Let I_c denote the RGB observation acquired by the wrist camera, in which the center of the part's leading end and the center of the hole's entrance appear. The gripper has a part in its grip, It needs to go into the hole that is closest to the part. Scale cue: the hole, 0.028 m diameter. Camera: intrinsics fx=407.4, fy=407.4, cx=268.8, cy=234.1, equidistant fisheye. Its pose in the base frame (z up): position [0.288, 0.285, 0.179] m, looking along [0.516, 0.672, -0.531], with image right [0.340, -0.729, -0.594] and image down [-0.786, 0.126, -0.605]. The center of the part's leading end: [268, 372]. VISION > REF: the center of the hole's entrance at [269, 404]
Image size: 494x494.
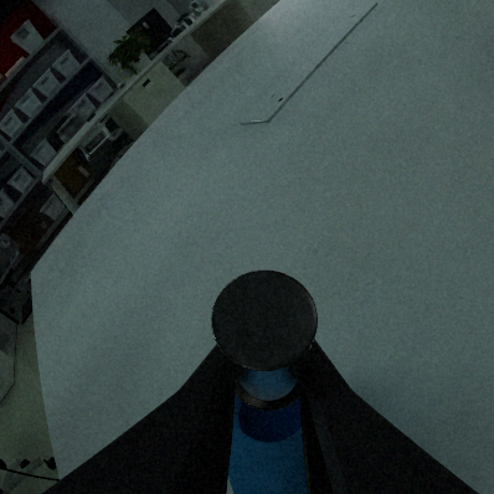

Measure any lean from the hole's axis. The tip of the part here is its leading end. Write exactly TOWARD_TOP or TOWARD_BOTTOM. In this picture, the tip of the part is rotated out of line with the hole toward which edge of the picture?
TOWARD_TOP

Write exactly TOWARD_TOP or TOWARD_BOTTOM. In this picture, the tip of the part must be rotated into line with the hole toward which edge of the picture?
TOWARD_BOTTOM

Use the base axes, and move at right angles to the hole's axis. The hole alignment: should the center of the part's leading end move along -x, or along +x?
-x

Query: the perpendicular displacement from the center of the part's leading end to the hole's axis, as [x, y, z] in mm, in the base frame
[-7.8, -2.3, -1.9]

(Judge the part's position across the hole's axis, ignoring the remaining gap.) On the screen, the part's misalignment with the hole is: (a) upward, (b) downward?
(a) upward

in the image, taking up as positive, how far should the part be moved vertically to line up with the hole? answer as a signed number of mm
-8.4 mm

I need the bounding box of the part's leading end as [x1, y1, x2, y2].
[229, 335, 308, 411]

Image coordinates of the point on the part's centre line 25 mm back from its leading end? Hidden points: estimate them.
[267, 358]

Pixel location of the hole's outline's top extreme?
[269, 366]

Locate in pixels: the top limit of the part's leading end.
[268, 335]

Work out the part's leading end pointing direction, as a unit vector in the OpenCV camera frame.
[0.01, 0.47, 0.88]

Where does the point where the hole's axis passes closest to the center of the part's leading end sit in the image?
[269, 397]

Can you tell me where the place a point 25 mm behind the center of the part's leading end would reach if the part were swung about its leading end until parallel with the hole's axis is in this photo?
[267, 350]

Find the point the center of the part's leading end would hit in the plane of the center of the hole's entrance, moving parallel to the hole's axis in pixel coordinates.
[269, 381]

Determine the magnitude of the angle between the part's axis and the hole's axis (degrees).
5
